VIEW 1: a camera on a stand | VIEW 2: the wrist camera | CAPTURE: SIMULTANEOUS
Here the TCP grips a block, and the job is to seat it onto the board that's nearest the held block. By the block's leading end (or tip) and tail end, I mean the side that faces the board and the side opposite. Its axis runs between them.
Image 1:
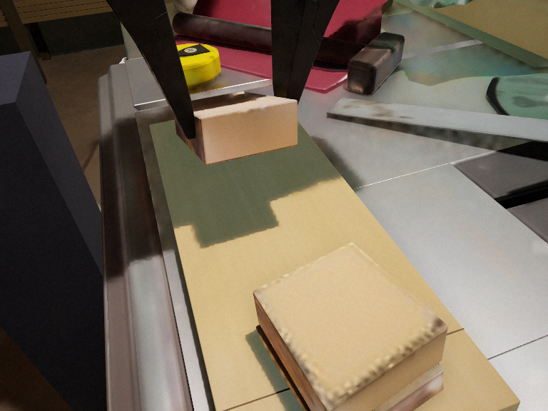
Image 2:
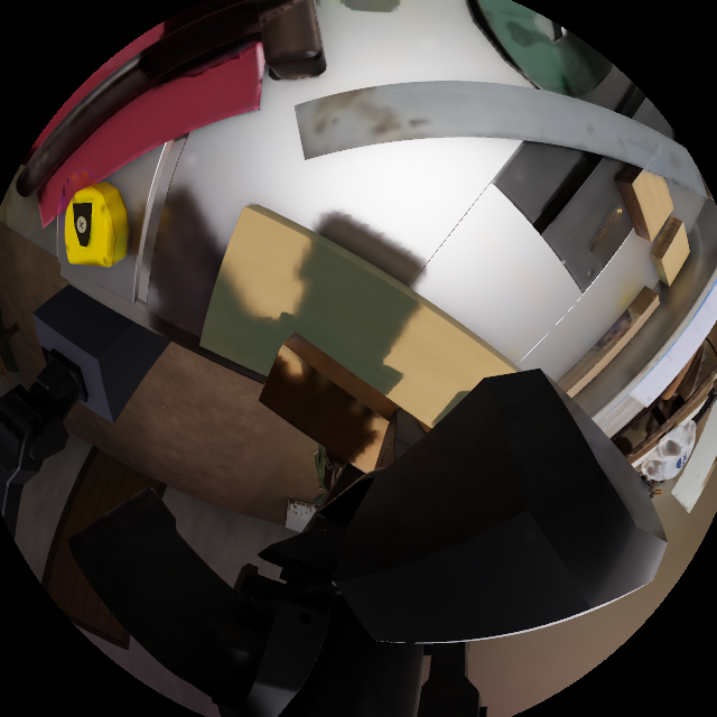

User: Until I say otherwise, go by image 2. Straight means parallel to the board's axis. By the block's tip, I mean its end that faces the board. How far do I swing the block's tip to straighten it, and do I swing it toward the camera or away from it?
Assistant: 14°, toward the camera

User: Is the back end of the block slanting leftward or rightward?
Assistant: It slants leftward.

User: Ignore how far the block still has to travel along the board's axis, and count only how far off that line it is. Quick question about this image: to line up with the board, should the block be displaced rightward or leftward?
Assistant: It should be displaced rightward.

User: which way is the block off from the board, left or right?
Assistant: left

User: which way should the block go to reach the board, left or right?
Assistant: right

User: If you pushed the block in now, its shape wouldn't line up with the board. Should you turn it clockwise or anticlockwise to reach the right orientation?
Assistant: Turn it clockwise.

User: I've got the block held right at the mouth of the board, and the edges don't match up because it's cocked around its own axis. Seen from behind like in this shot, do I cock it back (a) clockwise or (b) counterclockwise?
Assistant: a

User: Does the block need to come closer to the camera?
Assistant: No.

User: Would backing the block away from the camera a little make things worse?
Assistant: No

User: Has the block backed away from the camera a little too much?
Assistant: No
